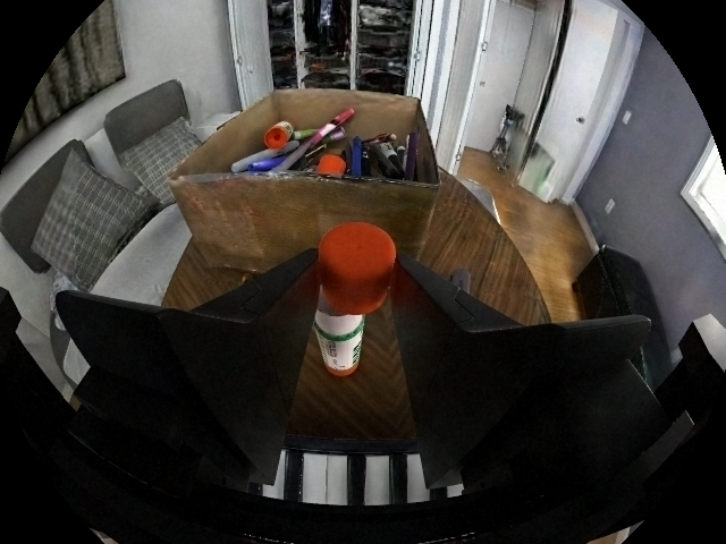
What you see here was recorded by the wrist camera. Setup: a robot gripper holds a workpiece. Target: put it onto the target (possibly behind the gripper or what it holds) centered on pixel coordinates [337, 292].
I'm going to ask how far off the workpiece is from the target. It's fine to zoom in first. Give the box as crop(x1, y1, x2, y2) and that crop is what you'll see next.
crop(300, 200, 460, 360)
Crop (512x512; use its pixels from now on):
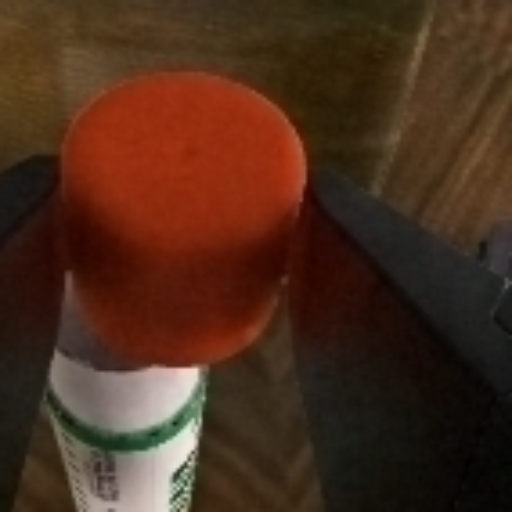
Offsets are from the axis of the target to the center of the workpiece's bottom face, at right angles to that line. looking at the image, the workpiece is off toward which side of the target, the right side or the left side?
the right side
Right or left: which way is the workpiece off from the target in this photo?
It's off to the right.
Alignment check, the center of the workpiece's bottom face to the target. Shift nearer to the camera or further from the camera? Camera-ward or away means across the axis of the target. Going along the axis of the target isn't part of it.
Further
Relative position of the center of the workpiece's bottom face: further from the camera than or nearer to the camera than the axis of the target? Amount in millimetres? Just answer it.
2 mm nearer
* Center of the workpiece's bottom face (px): [175, 276]
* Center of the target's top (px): [119, 296]
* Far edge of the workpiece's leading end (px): [173, 195]
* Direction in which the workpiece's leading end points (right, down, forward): [-0.06, 0.60, 0.80]
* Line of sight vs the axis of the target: 32°
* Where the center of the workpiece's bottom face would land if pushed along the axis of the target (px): [174, 309]
